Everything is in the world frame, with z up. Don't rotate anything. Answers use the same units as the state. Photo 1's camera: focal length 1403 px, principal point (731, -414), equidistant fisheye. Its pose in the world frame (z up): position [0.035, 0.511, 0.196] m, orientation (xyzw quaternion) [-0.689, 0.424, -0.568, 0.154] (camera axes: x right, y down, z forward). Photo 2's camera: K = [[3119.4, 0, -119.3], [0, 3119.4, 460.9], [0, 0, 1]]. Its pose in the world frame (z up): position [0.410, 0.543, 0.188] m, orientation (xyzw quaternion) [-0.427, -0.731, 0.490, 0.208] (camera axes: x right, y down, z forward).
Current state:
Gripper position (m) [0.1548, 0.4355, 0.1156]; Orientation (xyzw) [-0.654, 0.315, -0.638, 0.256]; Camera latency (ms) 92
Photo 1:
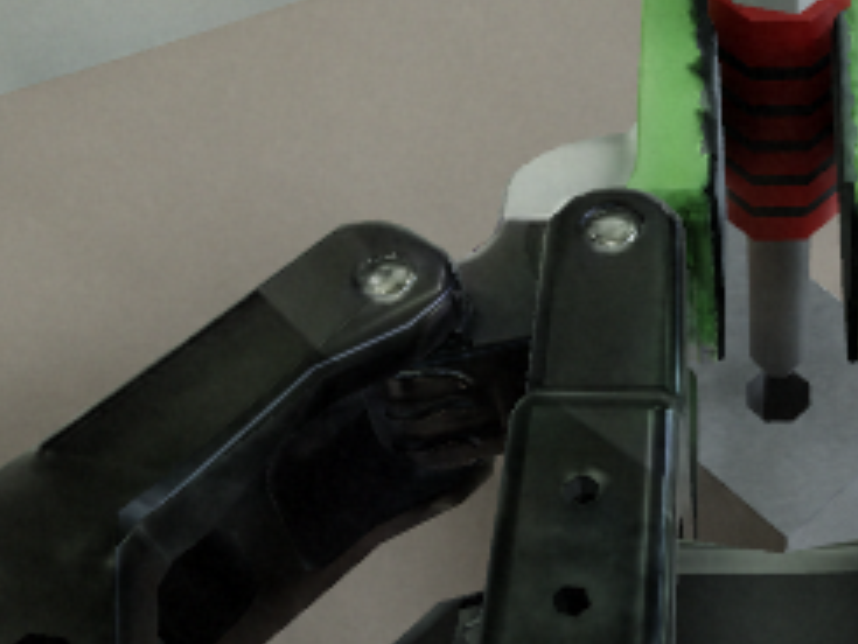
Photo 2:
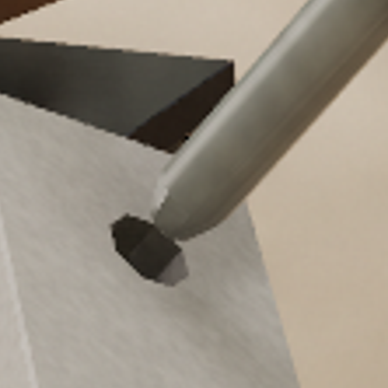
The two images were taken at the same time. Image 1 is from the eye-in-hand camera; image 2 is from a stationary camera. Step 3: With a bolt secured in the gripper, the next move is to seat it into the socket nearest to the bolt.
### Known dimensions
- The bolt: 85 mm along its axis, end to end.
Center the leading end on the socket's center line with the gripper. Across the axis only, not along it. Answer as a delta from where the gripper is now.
[-0.0023, -0.0002, -0.0001]
